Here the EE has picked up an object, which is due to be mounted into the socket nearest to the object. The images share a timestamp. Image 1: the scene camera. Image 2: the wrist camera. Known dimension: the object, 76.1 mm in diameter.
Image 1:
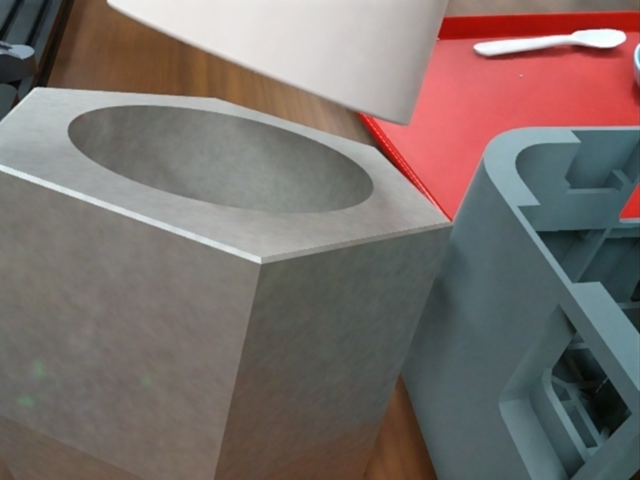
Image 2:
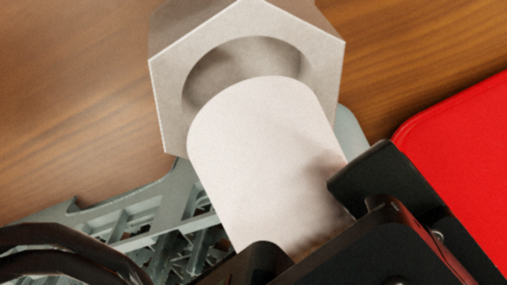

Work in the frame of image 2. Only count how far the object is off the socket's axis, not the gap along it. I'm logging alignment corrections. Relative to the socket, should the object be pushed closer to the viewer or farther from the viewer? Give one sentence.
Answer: It should be pushed closer to the viewer.
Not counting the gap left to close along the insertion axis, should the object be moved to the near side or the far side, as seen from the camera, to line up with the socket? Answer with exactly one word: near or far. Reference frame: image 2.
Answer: near
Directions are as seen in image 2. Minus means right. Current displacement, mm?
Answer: 3 mm
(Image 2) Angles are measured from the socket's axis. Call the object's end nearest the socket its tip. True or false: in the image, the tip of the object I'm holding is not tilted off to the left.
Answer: False
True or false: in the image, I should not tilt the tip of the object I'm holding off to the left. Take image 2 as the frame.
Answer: True
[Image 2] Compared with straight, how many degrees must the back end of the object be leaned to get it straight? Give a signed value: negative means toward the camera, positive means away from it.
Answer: -8.0°
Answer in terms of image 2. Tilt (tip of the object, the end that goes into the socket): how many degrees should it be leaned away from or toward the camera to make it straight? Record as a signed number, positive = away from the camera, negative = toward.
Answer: 8.0°
